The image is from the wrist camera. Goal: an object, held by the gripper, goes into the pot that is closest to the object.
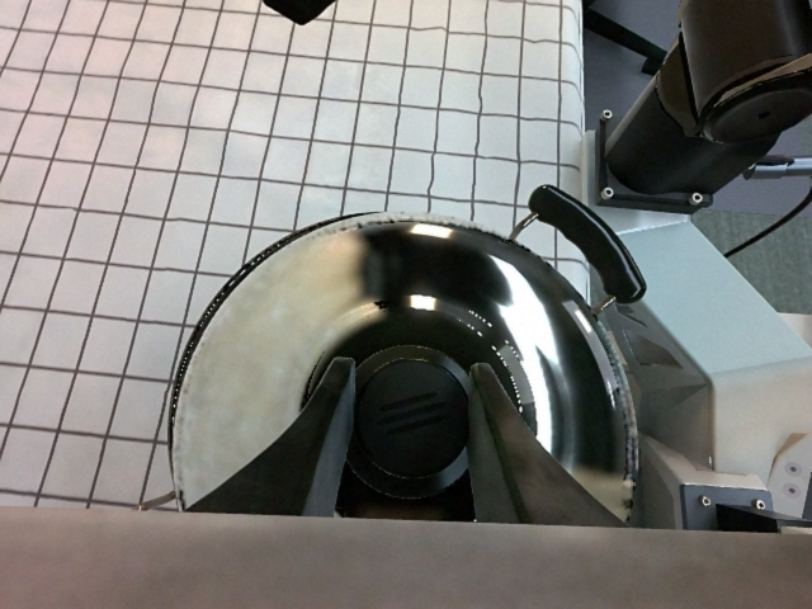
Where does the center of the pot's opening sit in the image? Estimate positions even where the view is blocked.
x=383, y=405
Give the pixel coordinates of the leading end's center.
x=407, y=420
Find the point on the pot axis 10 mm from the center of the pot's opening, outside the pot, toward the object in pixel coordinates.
x=382, y=404
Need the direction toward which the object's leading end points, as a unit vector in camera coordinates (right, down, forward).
[-0.02, 0.28, 0.96]
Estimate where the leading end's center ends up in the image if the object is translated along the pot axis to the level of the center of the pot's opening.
x=406, y=420
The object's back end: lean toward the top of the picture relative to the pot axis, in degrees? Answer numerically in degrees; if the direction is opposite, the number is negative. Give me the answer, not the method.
1
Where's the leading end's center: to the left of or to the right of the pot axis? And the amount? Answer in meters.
0.0122 m right
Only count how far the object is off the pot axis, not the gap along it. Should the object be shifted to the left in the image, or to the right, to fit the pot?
It should be shifted to the left.
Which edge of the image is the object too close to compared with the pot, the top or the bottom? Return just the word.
bottom
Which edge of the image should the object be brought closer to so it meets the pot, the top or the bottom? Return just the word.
top
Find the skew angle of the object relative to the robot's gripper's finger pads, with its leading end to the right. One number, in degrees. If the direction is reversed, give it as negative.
0
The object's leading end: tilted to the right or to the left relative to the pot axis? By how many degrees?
0°
